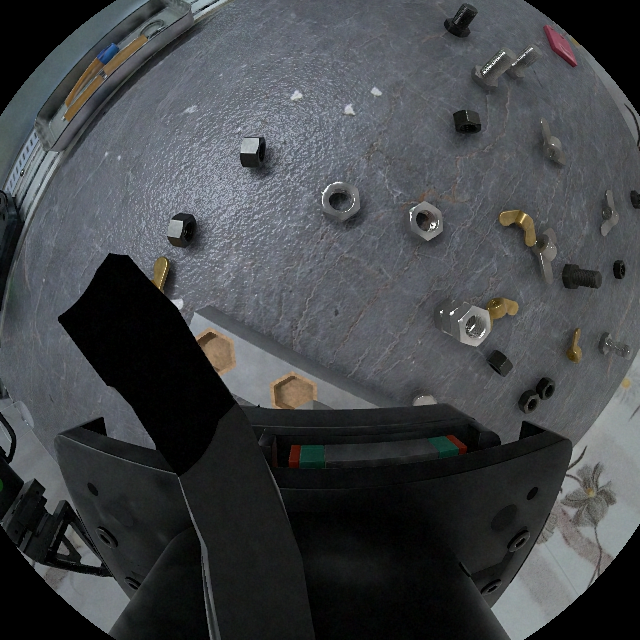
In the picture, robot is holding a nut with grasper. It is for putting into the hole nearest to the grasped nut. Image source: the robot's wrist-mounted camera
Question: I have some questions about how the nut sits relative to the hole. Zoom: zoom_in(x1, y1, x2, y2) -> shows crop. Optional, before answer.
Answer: zoom_in(240, 330, 390, 480)
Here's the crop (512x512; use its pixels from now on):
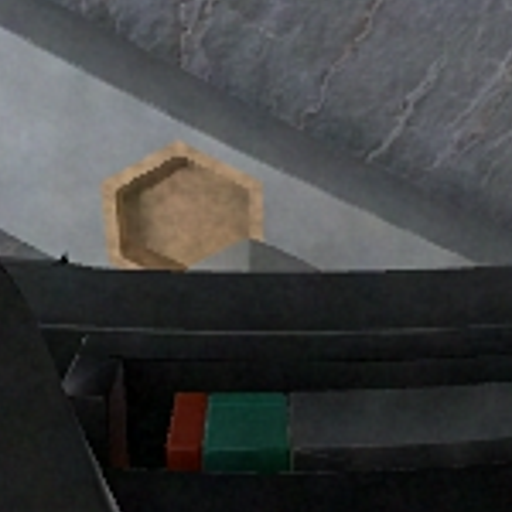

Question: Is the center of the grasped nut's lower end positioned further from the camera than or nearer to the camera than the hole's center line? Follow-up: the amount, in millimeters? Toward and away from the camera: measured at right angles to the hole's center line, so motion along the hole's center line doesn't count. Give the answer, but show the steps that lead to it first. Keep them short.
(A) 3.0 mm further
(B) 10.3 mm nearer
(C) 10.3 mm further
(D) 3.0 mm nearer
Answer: Leading end at (252, 308), hole at (183, 224)
Gap along the axis ≈ 30.3 mm
Pushed straight in, it lands at (254, 218)
Its miss has a component of 13.6 px nearer to the camera
Scale that way ≈ 4.6 px/mm
Offset = 13.6 / 4.6 = 3.0 mm
=> D

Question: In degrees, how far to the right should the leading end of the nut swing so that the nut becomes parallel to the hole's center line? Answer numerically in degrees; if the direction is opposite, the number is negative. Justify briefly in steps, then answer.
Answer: Leading end at (252, 308)
10 mm back along its center line: (252, 343)
If it were straight, that would be at (251, 345)
The difference has a component of 0.2 px to the right
At about 6.8 px/mm, that's 0.2 / 6.8 = 0.0 mm
Its rear end leans asin(0.0 / 10) = 0° that way
=> 0
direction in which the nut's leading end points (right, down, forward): [-0.01, -0.18, 0.98]
